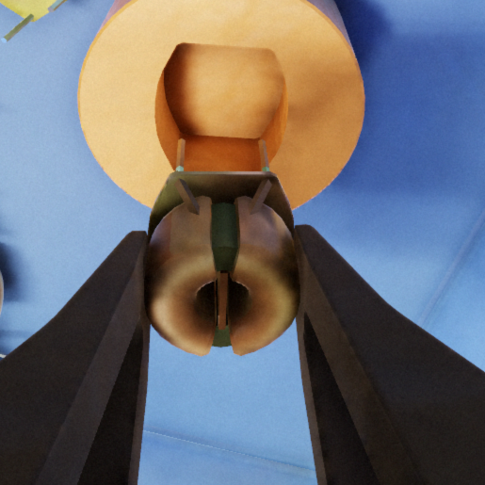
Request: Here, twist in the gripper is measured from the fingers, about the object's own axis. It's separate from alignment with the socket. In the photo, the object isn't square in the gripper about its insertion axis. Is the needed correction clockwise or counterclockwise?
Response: Counterclockwise

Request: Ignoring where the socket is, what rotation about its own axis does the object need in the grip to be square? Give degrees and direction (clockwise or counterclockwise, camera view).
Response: 3° counterclockwise

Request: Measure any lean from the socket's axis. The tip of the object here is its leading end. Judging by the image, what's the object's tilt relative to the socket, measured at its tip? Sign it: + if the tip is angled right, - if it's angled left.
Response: -3°

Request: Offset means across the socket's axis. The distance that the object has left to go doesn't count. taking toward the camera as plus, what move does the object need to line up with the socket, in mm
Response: +7.6 mm

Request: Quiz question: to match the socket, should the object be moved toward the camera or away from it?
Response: Toward it

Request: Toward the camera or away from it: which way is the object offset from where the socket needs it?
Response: Away

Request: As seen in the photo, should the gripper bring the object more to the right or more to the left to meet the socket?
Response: It should bring it more to the left.

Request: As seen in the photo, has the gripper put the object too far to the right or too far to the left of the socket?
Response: It has put it too far to the right.
